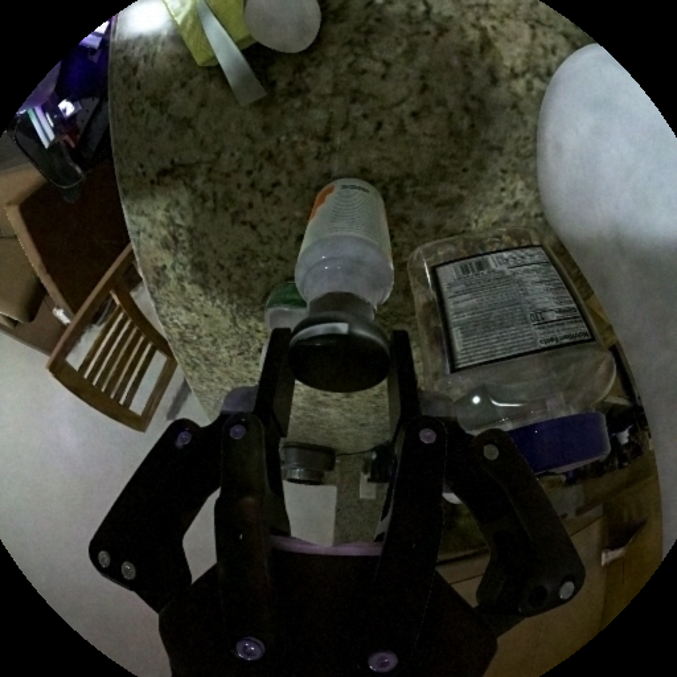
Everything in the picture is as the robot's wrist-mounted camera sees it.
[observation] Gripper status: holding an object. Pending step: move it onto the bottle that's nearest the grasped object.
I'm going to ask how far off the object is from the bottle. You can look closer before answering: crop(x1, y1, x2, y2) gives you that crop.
crop(260, 240, 400, 380)
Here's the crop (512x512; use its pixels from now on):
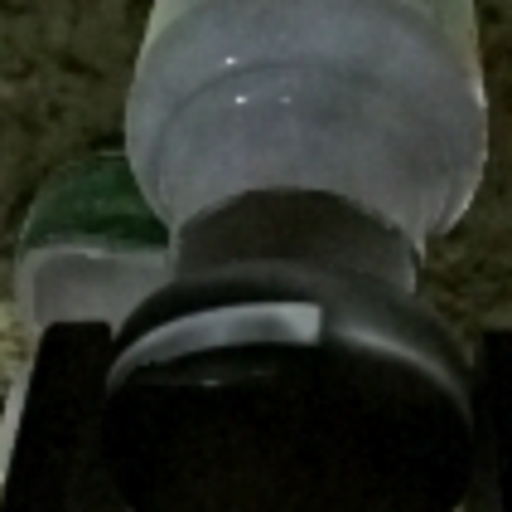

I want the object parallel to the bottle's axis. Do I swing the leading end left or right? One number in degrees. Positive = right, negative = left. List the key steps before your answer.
Leading end at [289, 375]
10 mm back along its center line: [285, 452]
If it were straight, that would be at [283, 452]
The difference has a component of 1.4 px right
At about 9.32 px/mm, that's 1.4 / 9.32 = 0.2 mm
Its back end leans asin(0.2 / 10) = 1° that way, so its leading end points left
=> 1

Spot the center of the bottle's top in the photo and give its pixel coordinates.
[294, 280]

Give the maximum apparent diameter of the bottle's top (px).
261 px

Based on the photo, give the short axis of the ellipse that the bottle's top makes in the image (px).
168 px

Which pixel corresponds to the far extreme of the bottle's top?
[288, 356]

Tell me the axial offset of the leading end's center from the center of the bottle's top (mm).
14.0 mm

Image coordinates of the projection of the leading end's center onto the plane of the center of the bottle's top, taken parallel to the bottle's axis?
[297, 278]

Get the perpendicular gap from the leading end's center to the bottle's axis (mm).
0.5 mm
